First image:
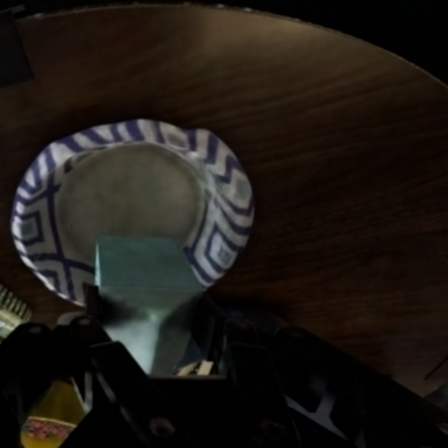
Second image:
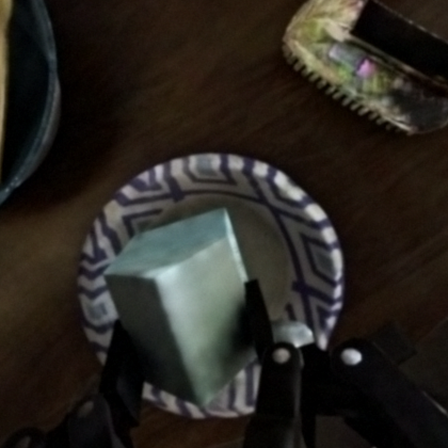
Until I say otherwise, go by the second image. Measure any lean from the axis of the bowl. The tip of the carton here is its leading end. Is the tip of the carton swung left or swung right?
It's swung right.
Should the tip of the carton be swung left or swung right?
It should be swung left.
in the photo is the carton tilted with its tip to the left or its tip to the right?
right
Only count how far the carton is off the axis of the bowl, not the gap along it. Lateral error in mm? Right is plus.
-9.8 mm
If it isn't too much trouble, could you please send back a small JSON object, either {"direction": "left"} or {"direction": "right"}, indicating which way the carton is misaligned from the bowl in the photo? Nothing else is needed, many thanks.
{"direction": "left"}
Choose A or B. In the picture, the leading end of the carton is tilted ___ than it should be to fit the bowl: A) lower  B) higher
B
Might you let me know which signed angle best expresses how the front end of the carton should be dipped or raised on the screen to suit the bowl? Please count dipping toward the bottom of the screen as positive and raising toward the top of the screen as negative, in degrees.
+10°
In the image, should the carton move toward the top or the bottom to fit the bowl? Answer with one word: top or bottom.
bottom
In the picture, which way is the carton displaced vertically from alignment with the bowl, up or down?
Up
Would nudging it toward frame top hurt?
Yes
